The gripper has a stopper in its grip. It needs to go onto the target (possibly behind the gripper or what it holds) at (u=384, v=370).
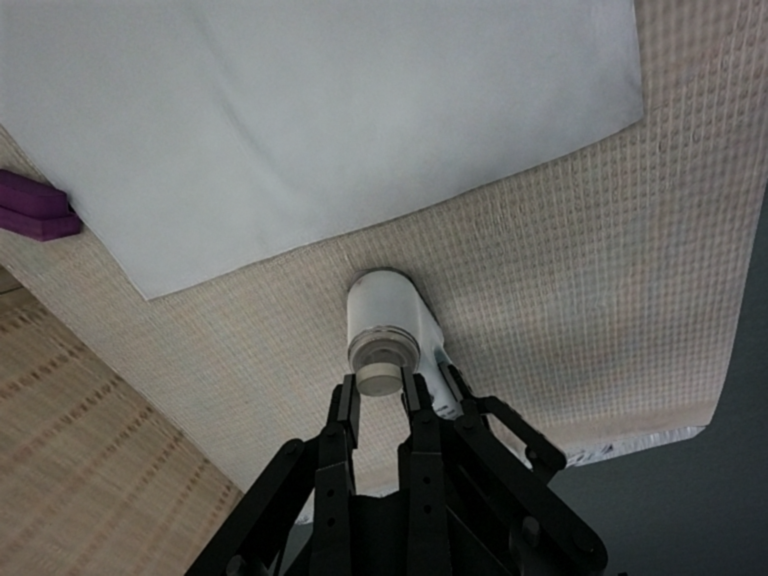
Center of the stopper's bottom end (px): [379, 374]
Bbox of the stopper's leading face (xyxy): [356, 362, 401, 385]
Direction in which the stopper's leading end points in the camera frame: [-0.10, -0.69, 0.72]
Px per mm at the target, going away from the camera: 1.1
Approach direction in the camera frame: [0.00, -0.42, 0.91]
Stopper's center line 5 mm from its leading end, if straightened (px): [378, 380]
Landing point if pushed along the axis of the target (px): [379, 361]
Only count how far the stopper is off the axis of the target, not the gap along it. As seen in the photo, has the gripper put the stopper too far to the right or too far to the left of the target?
It has put it too far to the left.
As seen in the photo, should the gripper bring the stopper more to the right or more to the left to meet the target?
It should bring it more to the right.
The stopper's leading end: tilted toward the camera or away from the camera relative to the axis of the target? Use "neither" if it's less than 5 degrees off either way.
Toward
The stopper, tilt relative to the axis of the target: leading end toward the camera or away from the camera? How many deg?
Toward, 19.0 degrees
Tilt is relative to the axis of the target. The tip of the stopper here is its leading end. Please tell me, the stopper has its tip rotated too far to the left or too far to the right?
Too far to the left.
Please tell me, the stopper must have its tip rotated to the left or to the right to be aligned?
To the right.
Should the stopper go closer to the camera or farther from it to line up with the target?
Farther
